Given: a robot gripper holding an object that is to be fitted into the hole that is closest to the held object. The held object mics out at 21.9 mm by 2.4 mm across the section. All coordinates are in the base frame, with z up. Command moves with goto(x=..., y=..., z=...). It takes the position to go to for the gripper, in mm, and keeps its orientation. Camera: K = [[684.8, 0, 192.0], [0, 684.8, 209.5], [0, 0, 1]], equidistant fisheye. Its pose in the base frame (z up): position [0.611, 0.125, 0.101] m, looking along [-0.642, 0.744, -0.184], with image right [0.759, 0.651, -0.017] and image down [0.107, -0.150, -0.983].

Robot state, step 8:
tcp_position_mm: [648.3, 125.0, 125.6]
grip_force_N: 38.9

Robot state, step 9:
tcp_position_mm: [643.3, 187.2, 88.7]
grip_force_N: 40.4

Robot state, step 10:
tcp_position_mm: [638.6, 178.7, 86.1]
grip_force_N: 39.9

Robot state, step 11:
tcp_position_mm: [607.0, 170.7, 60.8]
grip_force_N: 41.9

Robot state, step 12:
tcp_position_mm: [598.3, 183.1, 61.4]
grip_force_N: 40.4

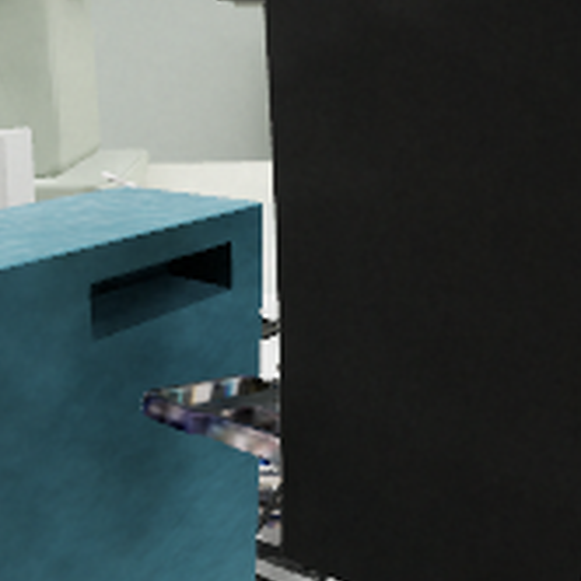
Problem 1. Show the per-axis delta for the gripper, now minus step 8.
[-50.0, 58.1, -64.2]
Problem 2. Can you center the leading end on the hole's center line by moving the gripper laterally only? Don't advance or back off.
goto(x=598.3, y=185.7, z=73.1)
